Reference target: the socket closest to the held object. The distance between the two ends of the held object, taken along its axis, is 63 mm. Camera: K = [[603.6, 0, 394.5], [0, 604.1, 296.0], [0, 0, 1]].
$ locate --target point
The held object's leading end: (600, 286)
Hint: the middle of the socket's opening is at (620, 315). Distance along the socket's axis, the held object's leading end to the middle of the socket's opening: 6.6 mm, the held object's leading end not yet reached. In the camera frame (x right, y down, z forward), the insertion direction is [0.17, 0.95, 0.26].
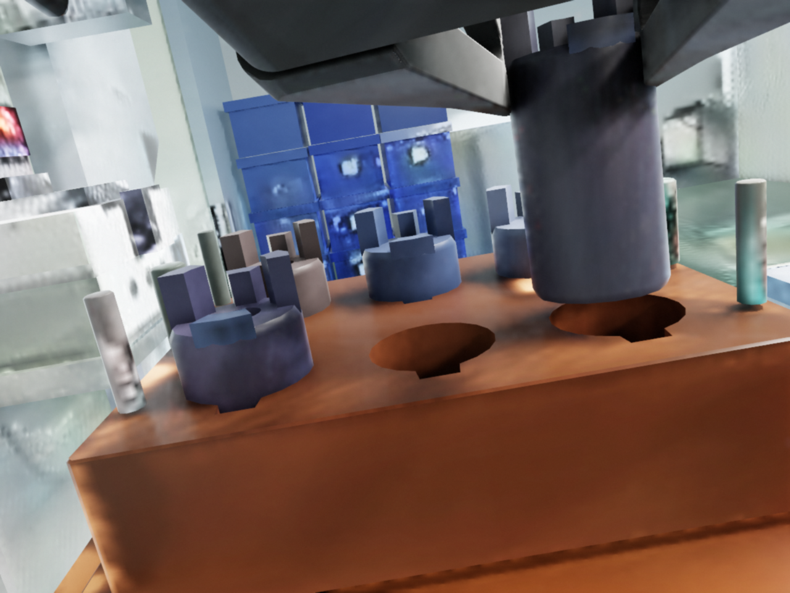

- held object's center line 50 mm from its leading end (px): (575, 56)
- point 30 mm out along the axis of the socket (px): (610, 182)
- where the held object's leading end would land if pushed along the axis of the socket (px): (602, 314)
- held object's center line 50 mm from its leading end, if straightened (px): (581, 54)
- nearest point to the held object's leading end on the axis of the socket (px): (618, 287)

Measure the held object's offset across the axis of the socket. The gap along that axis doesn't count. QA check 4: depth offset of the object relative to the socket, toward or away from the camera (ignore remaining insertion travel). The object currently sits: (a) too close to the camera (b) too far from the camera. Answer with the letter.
b

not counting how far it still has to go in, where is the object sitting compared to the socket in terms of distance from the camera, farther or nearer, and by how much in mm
farther, 1.3 mm

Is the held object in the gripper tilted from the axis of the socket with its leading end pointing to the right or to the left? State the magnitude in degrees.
right, 1°

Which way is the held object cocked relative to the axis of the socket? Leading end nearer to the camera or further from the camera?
nearer

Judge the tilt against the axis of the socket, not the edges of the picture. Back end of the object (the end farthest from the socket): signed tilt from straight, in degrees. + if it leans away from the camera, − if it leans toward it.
2°

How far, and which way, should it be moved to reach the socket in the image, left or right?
3.9 mm right

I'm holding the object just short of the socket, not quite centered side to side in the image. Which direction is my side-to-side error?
Leftward.
